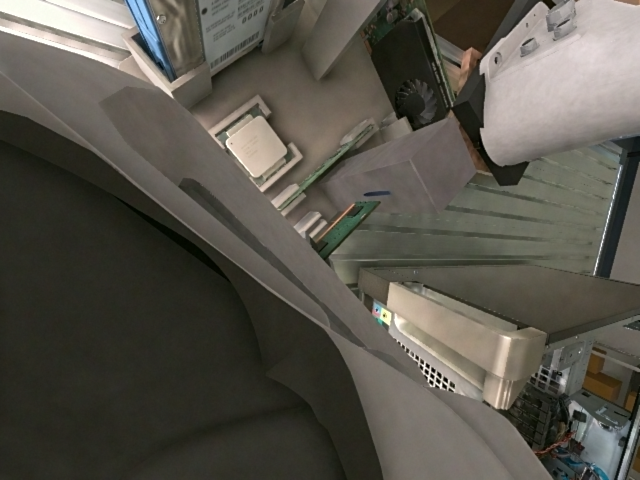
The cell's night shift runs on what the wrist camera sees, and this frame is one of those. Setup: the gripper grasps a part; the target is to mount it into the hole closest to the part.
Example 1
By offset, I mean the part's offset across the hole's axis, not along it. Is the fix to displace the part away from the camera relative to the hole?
Yes
